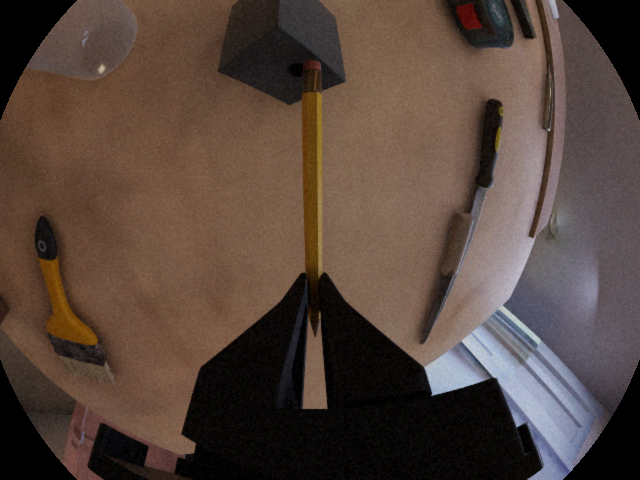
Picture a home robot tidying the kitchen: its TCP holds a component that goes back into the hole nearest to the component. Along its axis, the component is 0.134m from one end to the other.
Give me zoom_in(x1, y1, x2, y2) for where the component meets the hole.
zoom_in(240, 20, 380, 160)
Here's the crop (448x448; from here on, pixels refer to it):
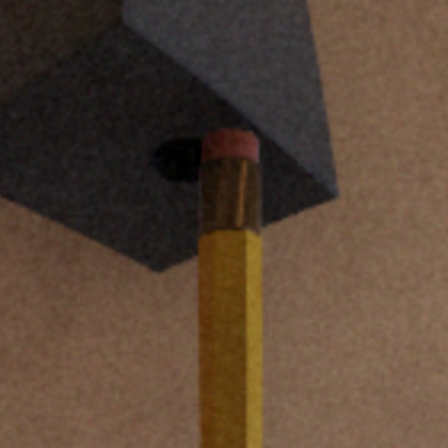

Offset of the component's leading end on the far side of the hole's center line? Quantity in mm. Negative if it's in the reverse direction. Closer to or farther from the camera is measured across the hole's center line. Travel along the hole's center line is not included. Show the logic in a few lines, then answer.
Leading end at x=229, y=137, hole at x=188, y=160
Gap along the axis ≈ 4.2 mm
Pushed straight in, it lands at x=228, y=115
Its miss has a component of 42.7 px to the near side
Scale that way ≈ 4.58 px/mm
Offset = 42.7 / 4.58 = 9.3 mm
Final answer: -9.3

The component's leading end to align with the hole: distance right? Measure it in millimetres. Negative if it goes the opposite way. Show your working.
Leading end at x=229, y=137, hole at x=188, y=160
Gap along the axis ≈ 4.2 mm
Pushed straight in, it lands at x=228, y=115
Its miss has a component of 42.1 px right
Scale that way ≈ 7.58 px/mm
Offset = 42.1 / 7.58 = 5.6 mm
Final answer: -5.6

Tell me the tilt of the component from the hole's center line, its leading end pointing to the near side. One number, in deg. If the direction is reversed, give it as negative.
20

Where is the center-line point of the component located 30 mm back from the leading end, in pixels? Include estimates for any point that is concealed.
x=230, y=359

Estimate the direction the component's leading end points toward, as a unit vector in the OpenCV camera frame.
[-0.01, -0.93, -0.37]

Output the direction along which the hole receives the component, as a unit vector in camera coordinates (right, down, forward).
[-0.07, -1.00, -0.02]

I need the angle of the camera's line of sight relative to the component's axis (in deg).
68°

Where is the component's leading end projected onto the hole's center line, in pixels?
x=189, y=182
